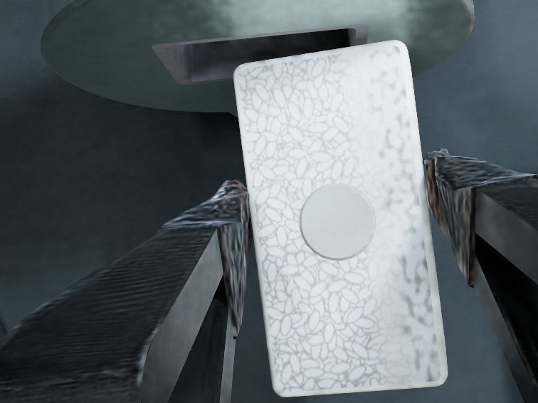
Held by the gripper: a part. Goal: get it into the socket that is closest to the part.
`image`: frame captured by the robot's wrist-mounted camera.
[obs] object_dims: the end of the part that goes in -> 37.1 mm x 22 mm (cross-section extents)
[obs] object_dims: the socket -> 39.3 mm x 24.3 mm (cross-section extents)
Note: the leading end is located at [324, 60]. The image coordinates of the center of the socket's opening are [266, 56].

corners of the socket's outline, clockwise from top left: [164, 46], [356, 27], [352, 65], [189, 82]
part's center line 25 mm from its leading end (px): [338, 171]
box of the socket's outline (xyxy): [164, 27, 356, 82]
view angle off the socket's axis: 70 degrees
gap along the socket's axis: 2.2 mm
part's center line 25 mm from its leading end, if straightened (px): [336, 170]
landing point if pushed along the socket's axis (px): [323, 50]
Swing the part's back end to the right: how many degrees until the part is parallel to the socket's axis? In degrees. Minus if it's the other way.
-1
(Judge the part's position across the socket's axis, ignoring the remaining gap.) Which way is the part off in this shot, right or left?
It's off to the right.
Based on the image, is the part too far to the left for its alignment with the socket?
No
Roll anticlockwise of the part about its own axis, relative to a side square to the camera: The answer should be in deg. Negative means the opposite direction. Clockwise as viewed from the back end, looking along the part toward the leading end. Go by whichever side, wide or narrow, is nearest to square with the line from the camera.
8
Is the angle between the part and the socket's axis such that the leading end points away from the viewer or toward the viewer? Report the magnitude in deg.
8 degrees toward
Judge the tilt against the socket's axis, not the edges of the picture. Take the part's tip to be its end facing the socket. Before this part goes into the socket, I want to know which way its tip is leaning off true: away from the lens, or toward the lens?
Toward the lens
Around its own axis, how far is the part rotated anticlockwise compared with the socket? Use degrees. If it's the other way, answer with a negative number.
10
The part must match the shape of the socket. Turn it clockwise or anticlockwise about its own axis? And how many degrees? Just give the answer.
10 degrees clockwise
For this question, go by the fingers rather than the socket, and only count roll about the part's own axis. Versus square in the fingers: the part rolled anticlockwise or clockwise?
anticlockwise
